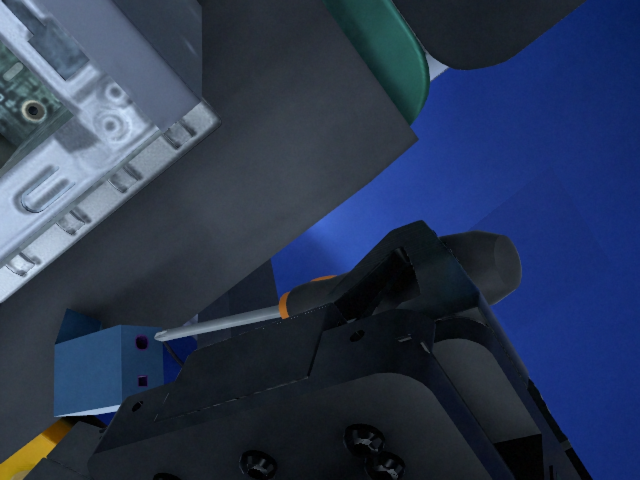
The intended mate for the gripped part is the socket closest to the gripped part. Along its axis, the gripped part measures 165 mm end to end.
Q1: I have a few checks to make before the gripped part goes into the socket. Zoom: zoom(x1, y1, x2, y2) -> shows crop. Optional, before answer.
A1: zoom(100, 280, 200, 380)
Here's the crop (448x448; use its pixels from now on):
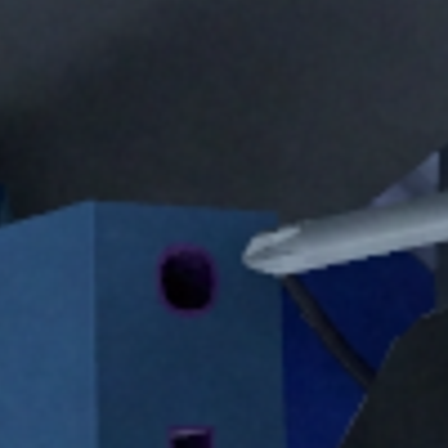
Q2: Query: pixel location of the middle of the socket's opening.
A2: (187, 280)
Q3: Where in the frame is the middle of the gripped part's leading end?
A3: (248, 257)
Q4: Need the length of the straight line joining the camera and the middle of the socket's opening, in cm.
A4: 30.5 cm
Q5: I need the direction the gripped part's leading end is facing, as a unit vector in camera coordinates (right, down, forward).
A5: [-0.74, 0.22, 0.64]
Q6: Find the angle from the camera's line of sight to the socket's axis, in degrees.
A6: 35.5 degrees
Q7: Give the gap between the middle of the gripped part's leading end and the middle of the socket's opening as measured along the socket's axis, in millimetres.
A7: 10.7 mm
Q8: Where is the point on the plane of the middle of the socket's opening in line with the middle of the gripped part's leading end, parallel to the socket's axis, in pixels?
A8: (181, 275)
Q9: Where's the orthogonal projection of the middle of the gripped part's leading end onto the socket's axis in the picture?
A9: (254, 262)
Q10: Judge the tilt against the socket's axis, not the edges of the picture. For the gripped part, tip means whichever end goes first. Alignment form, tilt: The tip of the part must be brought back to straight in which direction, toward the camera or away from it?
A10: The tip must be brought back 1.6° toward the camera.
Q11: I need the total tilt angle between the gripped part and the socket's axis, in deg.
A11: 2.5 degrees
